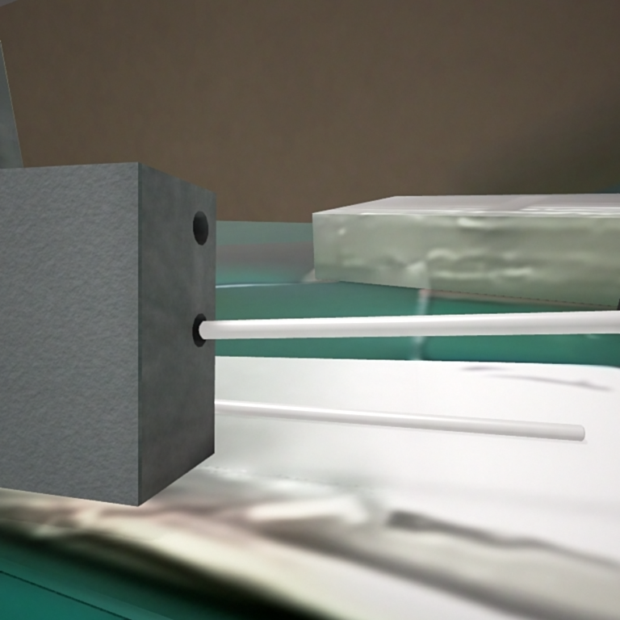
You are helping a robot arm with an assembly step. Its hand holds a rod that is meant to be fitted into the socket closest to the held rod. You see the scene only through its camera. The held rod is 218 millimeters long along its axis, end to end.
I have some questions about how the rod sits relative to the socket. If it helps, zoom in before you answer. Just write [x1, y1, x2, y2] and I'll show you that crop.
[170, 270, 300, 400]
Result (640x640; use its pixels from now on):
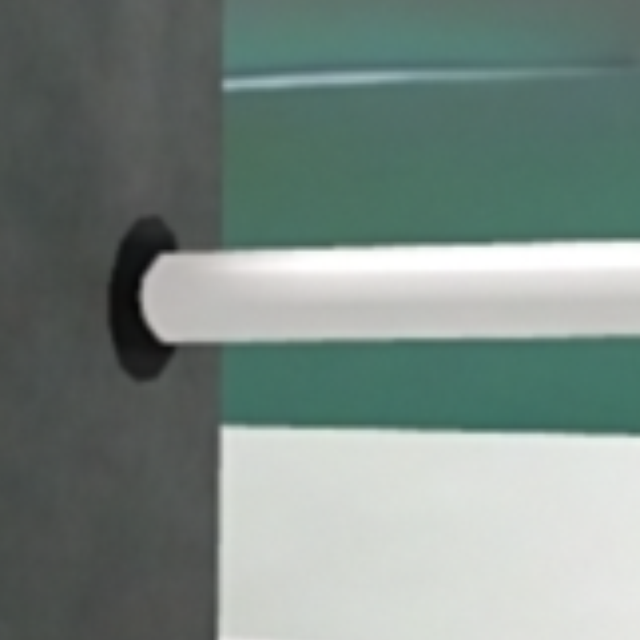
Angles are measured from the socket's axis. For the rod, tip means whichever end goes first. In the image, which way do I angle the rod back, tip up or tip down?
Tip up
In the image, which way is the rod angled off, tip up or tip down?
Tip down
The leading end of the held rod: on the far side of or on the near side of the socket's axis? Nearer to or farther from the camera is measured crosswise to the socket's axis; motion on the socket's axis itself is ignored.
Near side
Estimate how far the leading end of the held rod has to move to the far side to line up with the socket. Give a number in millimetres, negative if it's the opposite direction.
4.7
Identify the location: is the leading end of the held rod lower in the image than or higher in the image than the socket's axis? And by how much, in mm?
Higher, 0.1 mm
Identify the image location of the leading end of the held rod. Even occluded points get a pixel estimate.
(157, 297)
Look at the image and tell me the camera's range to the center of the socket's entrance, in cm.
14.6 cm
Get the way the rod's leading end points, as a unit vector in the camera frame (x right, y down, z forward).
[-0.96, 0.03, 0.29]
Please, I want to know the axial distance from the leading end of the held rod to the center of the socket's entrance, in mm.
2.9 mm
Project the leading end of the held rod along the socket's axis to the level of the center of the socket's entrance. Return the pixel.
(107, 295)
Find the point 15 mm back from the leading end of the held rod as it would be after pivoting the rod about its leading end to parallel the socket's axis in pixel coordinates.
(424, 308)
